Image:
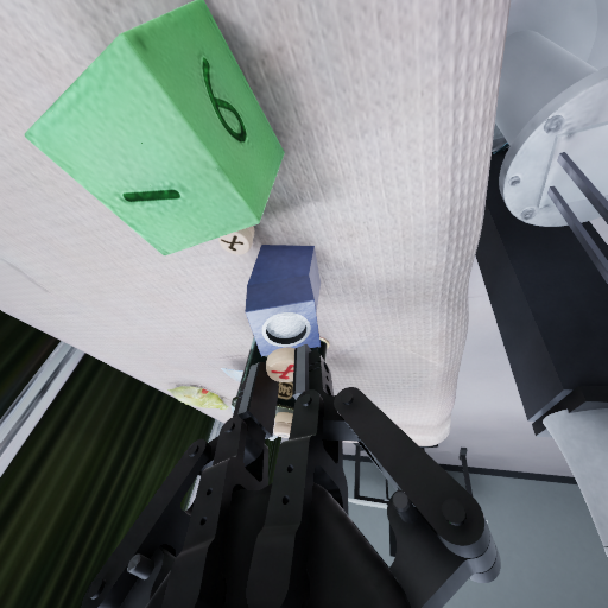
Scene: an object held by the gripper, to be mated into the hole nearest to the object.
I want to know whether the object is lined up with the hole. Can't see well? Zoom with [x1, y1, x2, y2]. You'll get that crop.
[240, 260, 360, 380]
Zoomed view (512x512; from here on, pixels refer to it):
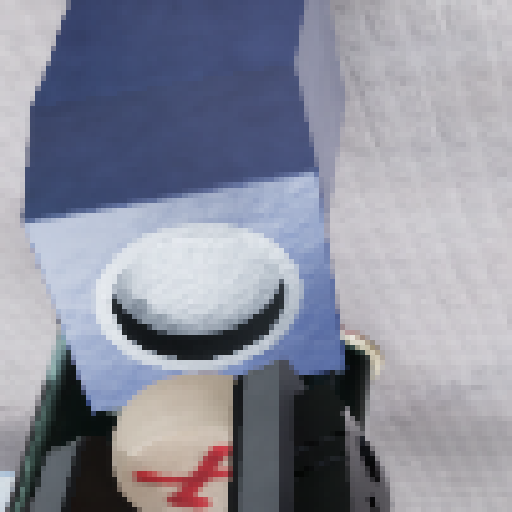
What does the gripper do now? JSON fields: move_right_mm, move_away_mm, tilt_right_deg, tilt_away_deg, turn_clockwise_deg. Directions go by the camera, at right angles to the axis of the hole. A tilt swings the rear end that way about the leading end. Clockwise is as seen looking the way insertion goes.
{"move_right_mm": 1.6, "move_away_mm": 3.5, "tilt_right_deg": 0, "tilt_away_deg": -3, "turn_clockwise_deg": 0}
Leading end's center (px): [198, 419]
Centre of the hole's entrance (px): [199, 301]
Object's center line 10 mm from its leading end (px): [202, 479]
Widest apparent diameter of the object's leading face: 165 px
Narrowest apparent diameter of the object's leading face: 98 px
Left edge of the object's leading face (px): [115, 427]
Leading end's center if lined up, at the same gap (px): [210, 433]
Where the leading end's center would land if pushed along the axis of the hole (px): [188, 287]
